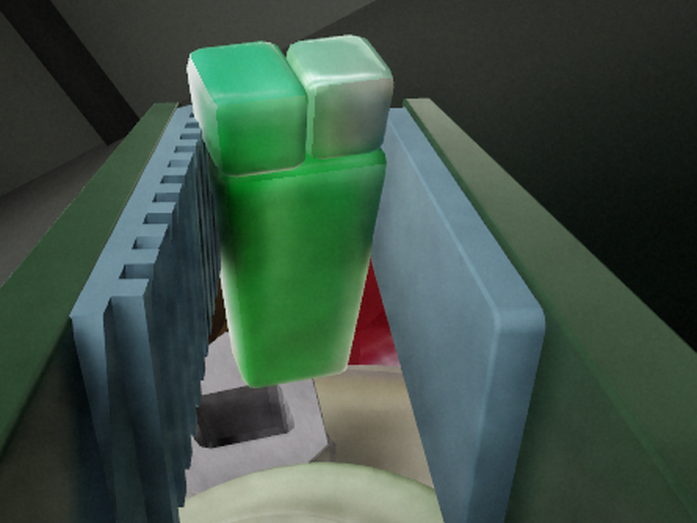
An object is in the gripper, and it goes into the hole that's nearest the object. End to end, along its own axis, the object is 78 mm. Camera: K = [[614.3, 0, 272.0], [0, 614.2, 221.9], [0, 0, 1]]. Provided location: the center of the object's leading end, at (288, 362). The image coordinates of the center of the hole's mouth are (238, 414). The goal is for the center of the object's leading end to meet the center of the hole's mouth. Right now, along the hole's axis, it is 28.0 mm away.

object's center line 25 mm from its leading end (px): (292, 304)
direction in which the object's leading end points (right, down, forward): [0.00, 0.58, 0.81]
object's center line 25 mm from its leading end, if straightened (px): (282, 304)
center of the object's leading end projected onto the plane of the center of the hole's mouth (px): (294, 408)
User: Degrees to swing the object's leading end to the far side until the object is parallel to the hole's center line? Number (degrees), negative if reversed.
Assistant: -1
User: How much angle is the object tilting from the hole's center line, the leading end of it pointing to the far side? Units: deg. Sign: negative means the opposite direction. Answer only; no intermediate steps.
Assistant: +1
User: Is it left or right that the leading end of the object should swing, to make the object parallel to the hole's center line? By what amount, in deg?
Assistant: right, 4°
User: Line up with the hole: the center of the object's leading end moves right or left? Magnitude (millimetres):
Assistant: left, 13.5 mm
